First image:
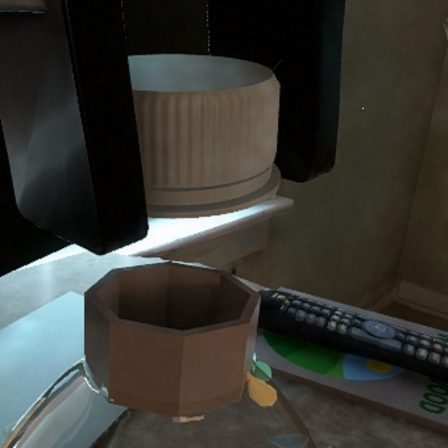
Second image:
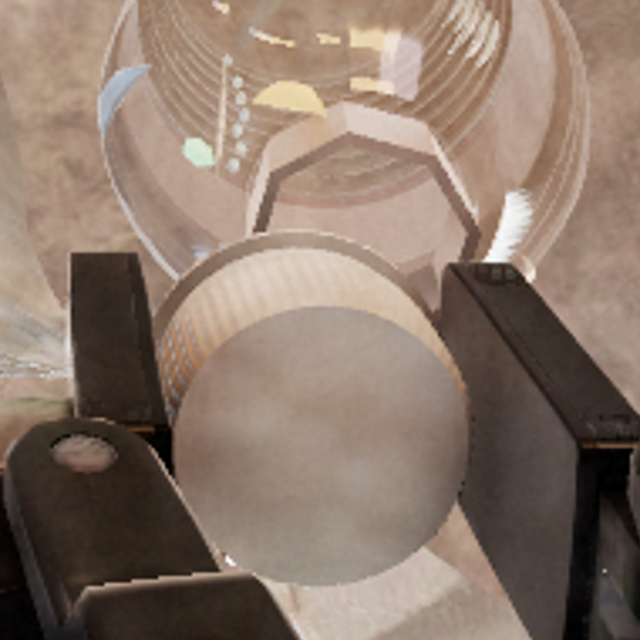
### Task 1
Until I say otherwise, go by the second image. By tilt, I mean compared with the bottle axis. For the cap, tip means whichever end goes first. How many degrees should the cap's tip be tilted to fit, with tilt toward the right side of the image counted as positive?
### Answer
9°
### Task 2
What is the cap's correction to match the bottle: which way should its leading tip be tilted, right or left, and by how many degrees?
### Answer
Right, 9 degrees
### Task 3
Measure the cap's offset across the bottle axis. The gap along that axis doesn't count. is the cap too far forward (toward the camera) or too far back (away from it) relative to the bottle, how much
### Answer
too far back, 8 mm
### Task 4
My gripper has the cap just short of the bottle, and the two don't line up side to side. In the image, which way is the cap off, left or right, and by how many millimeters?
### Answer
Left, 9 mm
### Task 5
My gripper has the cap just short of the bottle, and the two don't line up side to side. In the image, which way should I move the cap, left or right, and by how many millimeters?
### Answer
Right, 9 mm
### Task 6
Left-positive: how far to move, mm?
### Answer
-9 mm
